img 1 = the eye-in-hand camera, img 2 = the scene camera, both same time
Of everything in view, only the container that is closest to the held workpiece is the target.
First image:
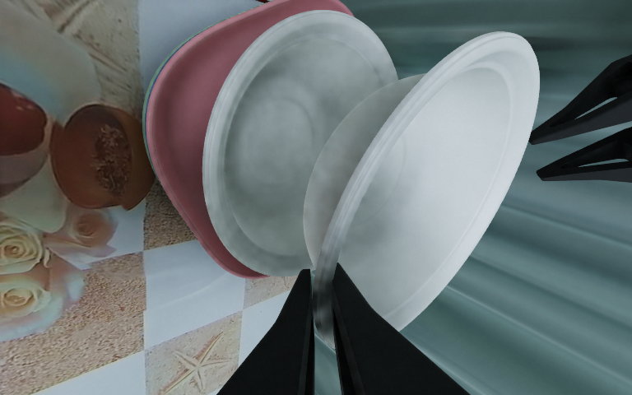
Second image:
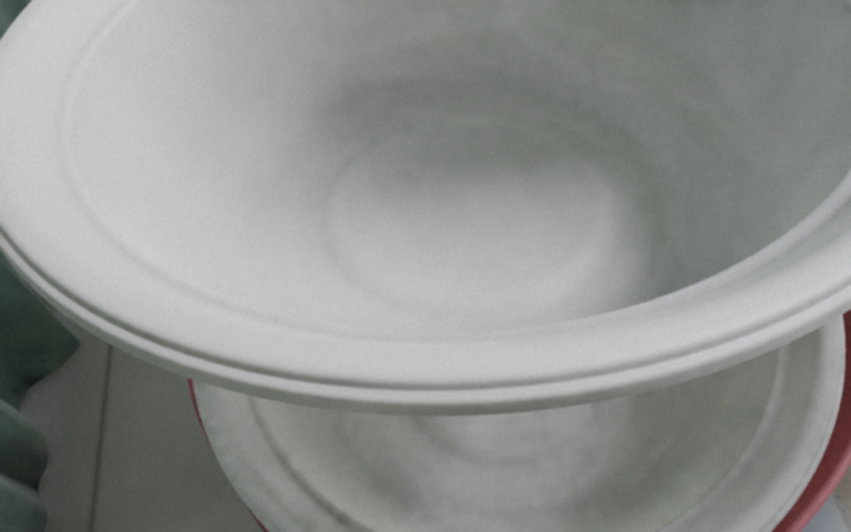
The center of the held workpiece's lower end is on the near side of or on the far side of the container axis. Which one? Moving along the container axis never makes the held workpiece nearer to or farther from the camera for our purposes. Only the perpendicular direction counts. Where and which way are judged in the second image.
far side
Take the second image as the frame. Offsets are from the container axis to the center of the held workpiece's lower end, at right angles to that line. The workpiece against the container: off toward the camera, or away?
away
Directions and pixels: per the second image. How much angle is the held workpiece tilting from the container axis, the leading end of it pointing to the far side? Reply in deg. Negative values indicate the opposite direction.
-8
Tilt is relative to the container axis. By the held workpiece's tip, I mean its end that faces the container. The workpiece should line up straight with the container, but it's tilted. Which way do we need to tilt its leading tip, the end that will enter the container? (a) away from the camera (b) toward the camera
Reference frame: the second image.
a
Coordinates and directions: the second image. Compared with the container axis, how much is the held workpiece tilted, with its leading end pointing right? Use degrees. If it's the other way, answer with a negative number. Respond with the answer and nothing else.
0
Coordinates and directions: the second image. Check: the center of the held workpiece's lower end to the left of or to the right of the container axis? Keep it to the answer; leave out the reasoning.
left
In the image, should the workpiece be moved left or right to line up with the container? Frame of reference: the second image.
Right
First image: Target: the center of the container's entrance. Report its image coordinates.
(330, 160)
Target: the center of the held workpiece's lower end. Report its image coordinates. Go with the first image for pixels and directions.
(367, 175)
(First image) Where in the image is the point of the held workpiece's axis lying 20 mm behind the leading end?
(400, 193)
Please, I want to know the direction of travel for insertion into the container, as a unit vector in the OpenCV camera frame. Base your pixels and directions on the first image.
[-0.68, -0.32, 0.66]
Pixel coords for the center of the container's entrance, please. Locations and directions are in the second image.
(500, 274)
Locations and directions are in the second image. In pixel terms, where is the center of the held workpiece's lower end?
(469, 206)
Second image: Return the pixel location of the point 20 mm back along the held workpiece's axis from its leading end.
(464, 120)
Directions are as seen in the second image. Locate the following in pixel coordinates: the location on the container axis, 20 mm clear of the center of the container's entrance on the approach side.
(500, 217)
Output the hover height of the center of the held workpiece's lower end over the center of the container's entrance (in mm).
21.7
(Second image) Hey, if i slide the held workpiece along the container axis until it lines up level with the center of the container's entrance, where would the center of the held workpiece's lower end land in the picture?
(473, 268)
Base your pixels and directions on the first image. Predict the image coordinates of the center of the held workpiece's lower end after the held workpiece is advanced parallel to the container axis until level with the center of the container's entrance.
(336, 165)
